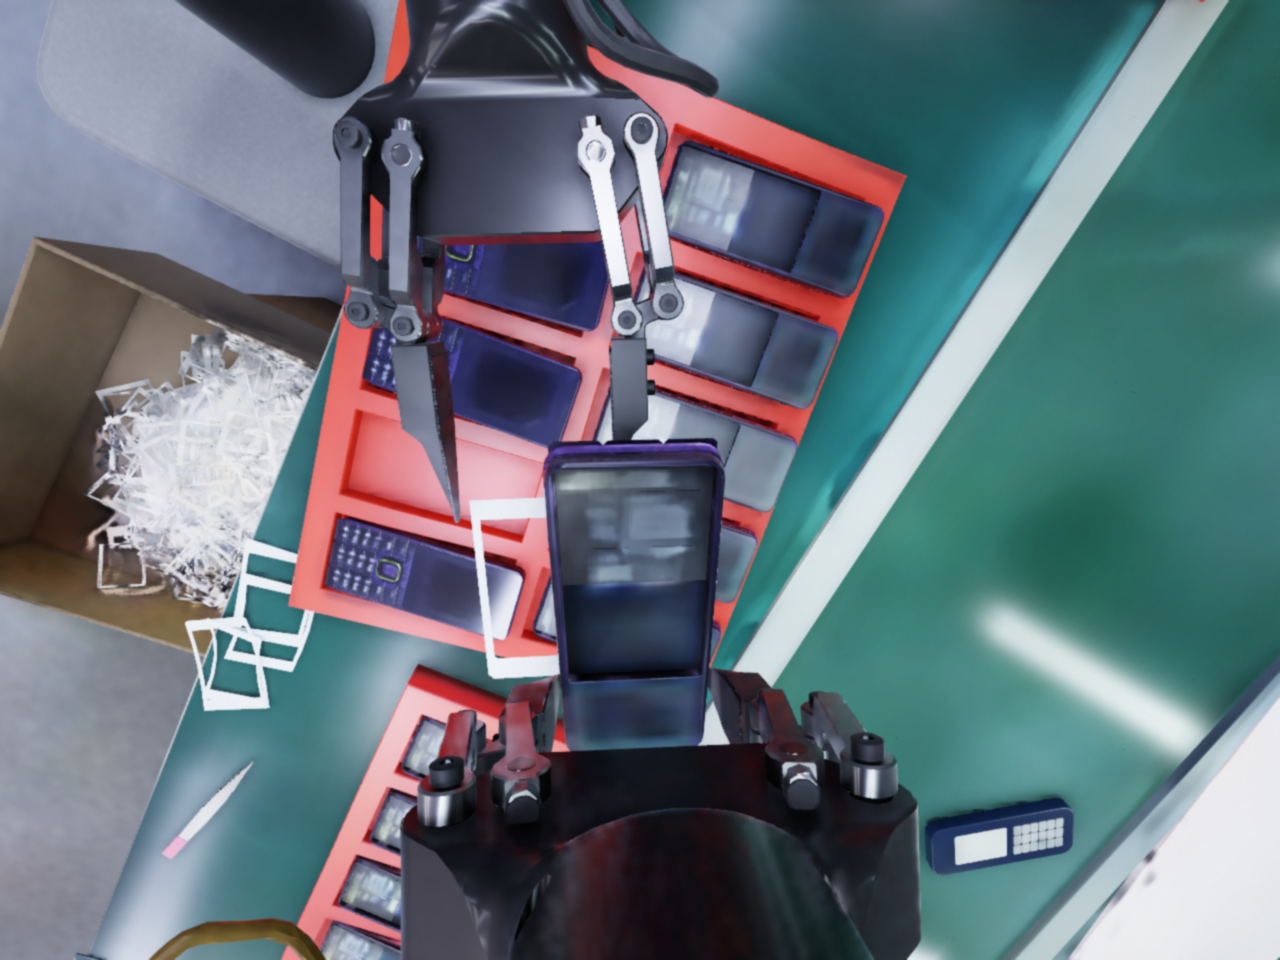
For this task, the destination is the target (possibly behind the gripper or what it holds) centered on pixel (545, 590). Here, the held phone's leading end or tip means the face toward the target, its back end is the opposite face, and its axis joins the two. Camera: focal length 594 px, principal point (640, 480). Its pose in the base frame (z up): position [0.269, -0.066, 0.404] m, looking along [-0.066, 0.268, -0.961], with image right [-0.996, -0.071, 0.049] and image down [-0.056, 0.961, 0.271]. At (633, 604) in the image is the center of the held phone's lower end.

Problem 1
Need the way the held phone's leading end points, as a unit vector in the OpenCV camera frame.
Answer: [-0.06, -0.48, 0.87]
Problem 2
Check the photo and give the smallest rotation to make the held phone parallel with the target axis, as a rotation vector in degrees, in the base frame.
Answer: [13, 2, 0]
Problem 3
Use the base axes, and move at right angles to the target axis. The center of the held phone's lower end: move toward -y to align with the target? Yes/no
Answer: No
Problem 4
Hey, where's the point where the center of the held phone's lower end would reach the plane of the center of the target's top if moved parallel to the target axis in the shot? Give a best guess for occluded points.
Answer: (631, 584)
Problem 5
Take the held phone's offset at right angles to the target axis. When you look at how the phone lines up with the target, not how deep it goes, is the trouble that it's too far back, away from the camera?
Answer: No
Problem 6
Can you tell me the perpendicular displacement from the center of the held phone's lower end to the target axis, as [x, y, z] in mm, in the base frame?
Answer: [31.9, 3.8, 0.0]
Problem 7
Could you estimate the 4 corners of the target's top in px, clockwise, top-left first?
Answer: (468, 500), (607, 494), (615, 672), (488, 679)
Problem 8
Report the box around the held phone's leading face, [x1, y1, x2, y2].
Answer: [543, 436, 721, 730]
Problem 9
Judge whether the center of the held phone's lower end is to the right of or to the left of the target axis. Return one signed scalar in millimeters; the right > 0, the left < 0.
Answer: 31.8
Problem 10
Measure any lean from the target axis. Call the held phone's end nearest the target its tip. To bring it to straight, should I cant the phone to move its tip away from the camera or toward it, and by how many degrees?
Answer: Tip away from the camera, 13°
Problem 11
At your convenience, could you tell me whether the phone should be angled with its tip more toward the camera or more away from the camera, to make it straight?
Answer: Away
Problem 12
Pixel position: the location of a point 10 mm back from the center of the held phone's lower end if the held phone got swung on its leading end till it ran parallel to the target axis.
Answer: (634, 618)
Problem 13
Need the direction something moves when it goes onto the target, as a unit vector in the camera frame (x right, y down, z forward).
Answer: [-0.05, -0.27, 0.96]
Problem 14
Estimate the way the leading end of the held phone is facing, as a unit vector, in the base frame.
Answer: [0.03, -0.23, -0.97]
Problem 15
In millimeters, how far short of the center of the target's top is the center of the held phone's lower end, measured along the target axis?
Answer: 15.6 mm
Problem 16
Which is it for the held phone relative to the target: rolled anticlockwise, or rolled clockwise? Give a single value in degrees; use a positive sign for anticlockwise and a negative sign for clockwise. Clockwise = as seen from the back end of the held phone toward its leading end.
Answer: -1
